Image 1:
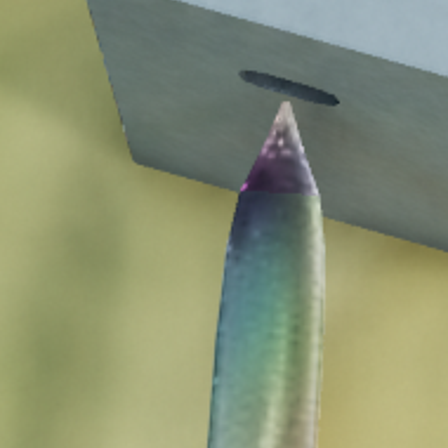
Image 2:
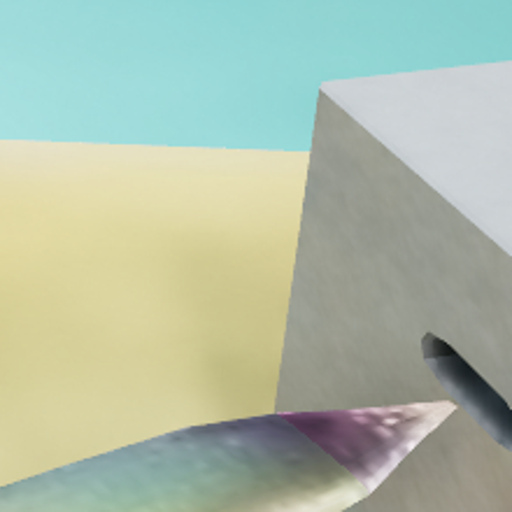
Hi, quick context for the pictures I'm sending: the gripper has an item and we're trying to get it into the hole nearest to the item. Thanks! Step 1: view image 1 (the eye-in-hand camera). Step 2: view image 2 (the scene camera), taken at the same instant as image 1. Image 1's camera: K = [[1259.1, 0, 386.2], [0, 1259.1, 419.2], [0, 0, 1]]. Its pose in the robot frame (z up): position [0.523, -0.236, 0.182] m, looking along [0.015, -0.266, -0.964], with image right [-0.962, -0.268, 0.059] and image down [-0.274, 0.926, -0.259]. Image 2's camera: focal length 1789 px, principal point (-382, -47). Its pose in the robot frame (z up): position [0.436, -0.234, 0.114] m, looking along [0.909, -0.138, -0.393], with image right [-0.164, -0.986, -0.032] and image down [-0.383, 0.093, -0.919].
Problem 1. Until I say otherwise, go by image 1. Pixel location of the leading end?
(286, 101)

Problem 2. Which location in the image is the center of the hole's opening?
(288, 88)

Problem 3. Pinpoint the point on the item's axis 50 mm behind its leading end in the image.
(261, 427)

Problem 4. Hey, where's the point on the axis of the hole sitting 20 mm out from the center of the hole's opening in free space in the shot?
(248, 206)

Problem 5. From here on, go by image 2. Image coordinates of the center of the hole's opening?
(471, 391)

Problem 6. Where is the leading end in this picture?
(453, 404)

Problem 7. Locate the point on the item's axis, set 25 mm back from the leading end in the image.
(224, 486)

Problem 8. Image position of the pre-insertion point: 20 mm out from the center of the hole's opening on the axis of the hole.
(260, 420)

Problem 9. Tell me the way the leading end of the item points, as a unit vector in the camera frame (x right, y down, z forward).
[0.92, -0.19, 0.33]

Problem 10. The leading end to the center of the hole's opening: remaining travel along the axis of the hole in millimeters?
1.7 mm

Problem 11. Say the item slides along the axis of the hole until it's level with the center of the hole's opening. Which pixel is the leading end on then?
(470, 401)

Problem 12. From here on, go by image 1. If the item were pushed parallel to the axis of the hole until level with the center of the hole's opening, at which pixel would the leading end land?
(289, 91)

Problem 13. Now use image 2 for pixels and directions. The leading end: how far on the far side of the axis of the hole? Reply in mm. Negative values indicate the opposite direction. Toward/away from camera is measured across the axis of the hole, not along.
0.6

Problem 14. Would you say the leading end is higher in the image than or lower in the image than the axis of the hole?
lower

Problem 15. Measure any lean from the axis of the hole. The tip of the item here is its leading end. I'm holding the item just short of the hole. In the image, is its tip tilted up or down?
Up

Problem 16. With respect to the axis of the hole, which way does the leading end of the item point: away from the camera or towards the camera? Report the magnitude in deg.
away, 9°

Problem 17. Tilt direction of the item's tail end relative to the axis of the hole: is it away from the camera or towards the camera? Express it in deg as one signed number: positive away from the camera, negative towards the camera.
-9

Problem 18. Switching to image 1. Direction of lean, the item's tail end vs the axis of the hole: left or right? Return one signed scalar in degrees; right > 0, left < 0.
13

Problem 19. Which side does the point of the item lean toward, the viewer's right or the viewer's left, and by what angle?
The viewer's left, 13°
